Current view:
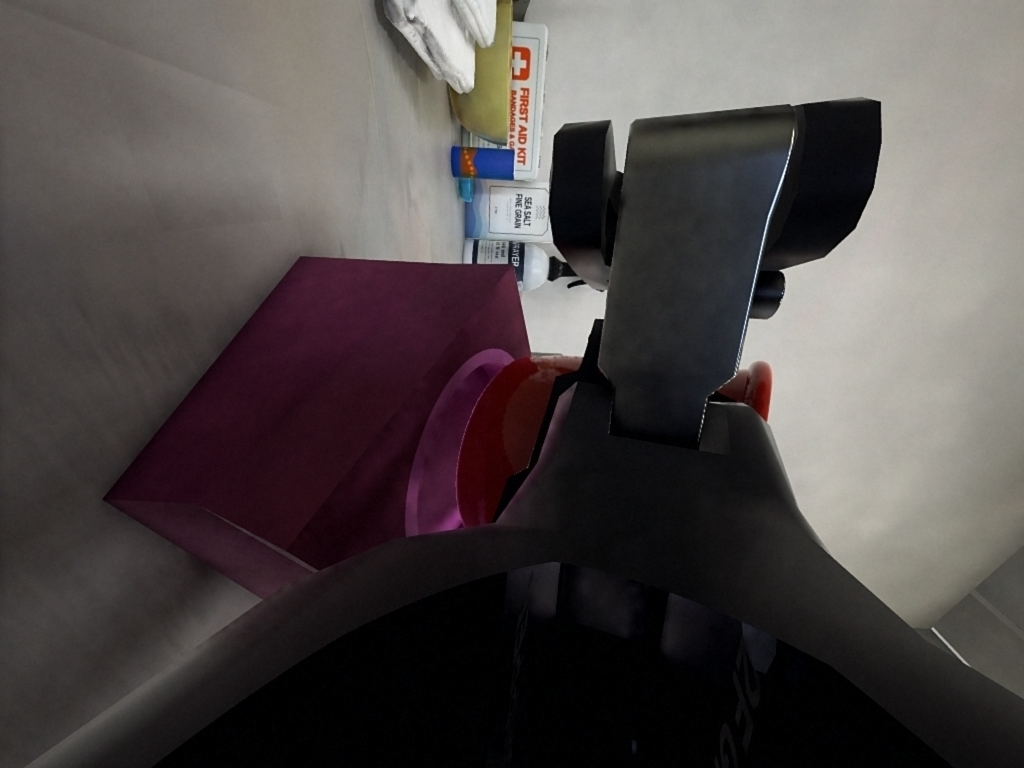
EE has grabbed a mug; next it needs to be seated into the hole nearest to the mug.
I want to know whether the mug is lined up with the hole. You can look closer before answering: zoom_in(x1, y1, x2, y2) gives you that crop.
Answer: zoom_in(270, 220, 750, 700)
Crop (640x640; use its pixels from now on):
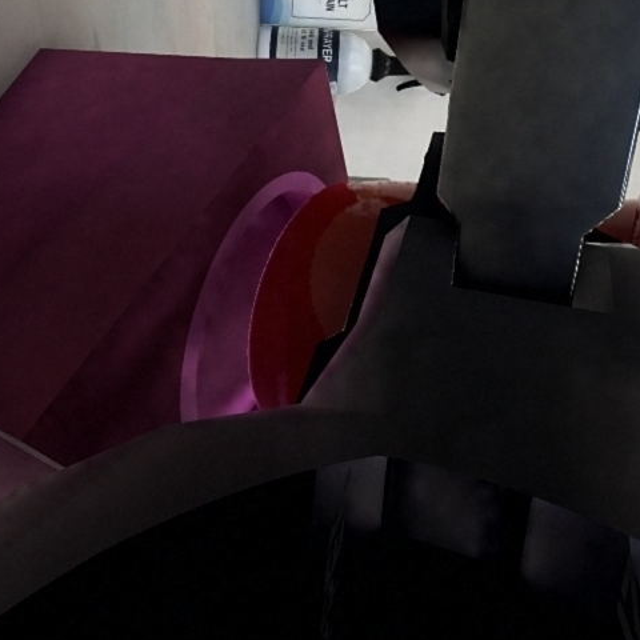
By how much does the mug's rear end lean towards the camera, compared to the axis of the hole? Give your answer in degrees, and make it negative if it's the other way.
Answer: 8
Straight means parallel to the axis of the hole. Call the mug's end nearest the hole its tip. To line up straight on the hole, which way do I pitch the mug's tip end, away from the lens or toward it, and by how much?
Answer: Toward the lens, 8°
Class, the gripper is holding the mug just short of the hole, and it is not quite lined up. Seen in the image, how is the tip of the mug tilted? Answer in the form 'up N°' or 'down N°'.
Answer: up 2°
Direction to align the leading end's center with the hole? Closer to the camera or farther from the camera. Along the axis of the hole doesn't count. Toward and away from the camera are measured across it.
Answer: Closer
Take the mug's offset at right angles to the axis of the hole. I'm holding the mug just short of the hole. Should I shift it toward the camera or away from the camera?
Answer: I should shift it toward the camera.
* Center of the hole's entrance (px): (284, 321)
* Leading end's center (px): (325, 303)
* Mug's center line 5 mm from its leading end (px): (338, 307)
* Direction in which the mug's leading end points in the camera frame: [-0.84, -0.14, 0.52]
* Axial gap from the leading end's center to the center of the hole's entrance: 9 mm
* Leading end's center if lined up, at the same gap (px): (310, 328)
